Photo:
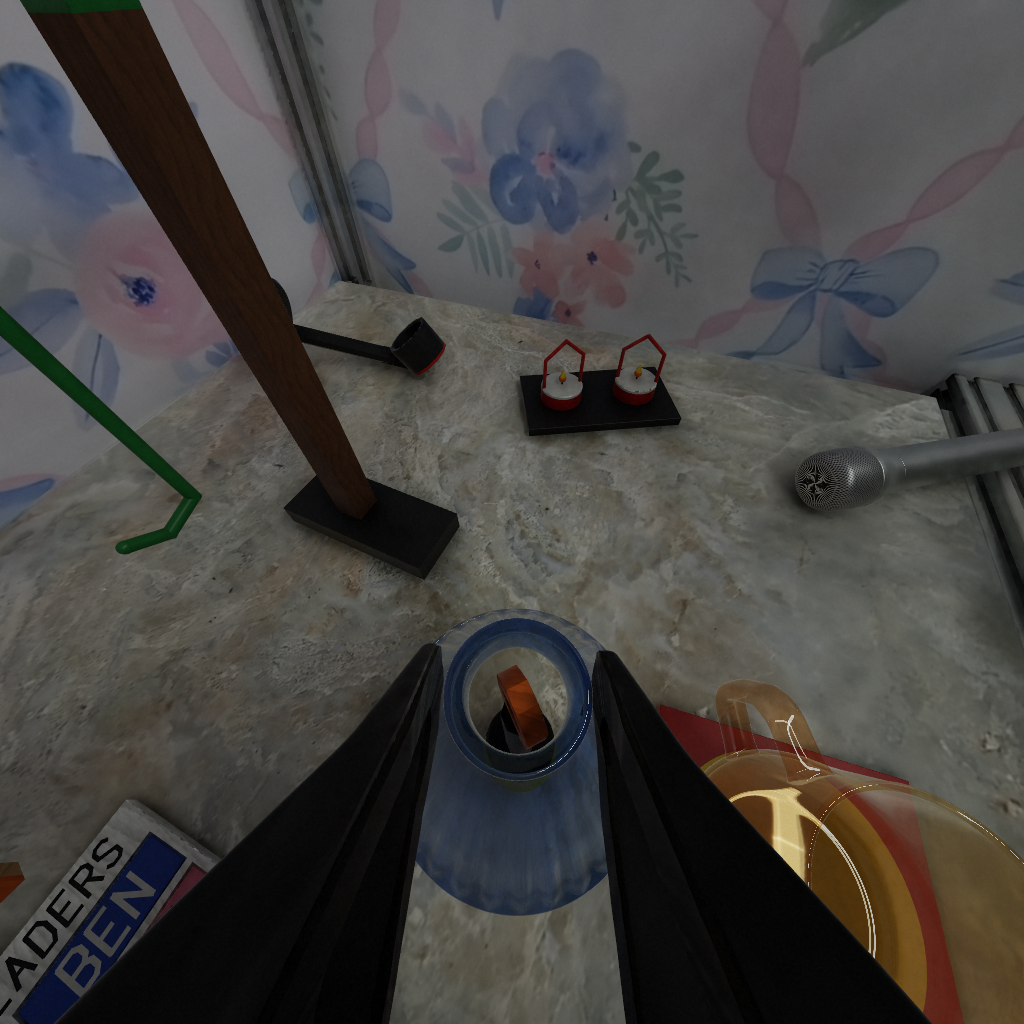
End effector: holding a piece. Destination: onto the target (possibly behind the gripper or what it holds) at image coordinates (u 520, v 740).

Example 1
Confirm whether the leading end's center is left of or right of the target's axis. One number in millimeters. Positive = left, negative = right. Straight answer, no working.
2
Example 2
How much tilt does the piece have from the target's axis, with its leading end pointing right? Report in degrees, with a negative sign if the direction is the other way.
-0.5
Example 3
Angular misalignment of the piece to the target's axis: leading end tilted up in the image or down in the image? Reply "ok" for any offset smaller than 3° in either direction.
ok
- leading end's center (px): (516, 733)
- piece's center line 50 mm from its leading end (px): (517, 712)
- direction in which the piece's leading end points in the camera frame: [0.00, 0.57, 0.82]
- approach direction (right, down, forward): [0.01, 0.59, 0.81]
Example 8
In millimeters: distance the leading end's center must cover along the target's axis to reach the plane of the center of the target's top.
Unclear from nearly end-on: probably 10 to 31 mm. A side view would settle it.
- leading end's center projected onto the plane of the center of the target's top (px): (516, 740)
